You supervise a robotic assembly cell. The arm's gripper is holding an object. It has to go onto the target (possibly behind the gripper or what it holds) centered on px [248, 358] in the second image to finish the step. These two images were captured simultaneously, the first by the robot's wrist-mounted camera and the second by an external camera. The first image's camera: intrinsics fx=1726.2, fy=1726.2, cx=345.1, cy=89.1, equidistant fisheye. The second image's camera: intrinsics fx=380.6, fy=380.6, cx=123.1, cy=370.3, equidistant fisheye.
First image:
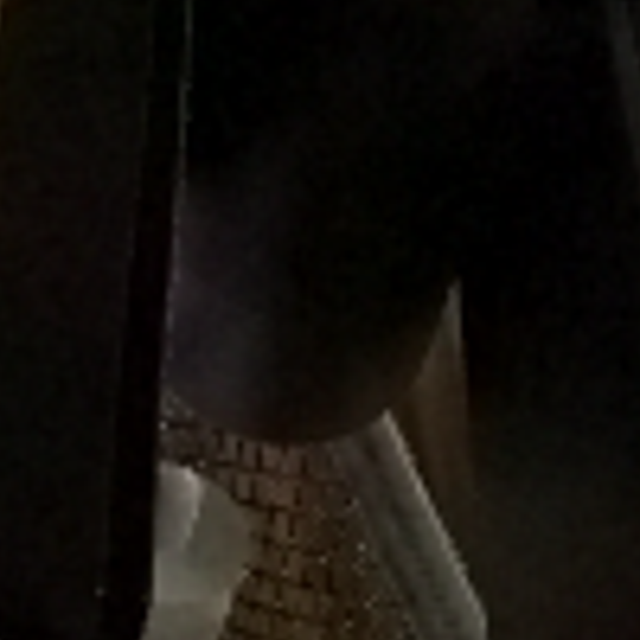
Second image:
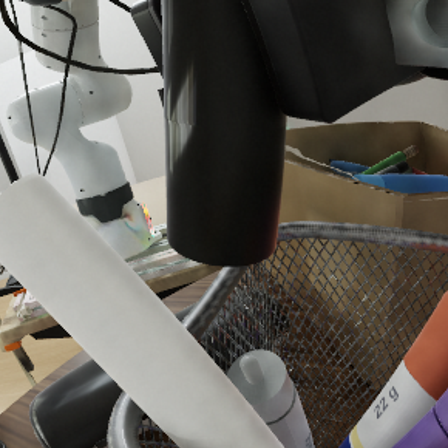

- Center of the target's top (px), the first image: [179, 484]
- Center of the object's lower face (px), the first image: [287, 305]
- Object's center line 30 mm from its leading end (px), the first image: [331, 80]
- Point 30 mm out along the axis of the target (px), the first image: [292, 325]
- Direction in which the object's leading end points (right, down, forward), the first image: [-0.10, 0.46, 0.88]
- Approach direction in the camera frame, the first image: [-0.31, 0.52, 0.80]
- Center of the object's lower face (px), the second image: [221, 238]
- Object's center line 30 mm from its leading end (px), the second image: [224, 56]
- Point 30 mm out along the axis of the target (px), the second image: [230, 223]
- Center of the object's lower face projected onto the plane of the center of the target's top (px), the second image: [240, 363]
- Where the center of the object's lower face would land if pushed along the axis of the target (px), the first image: [183, 456]
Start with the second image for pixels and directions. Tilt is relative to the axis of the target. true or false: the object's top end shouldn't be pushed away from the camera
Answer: false
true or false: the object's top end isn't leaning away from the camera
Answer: true
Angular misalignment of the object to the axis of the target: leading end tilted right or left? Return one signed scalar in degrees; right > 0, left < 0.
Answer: -12.1
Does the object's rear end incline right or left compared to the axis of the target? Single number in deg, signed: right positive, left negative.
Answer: 12.1
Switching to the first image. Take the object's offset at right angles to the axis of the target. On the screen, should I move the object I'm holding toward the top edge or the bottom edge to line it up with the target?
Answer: bottom
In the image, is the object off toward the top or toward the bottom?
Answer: Top
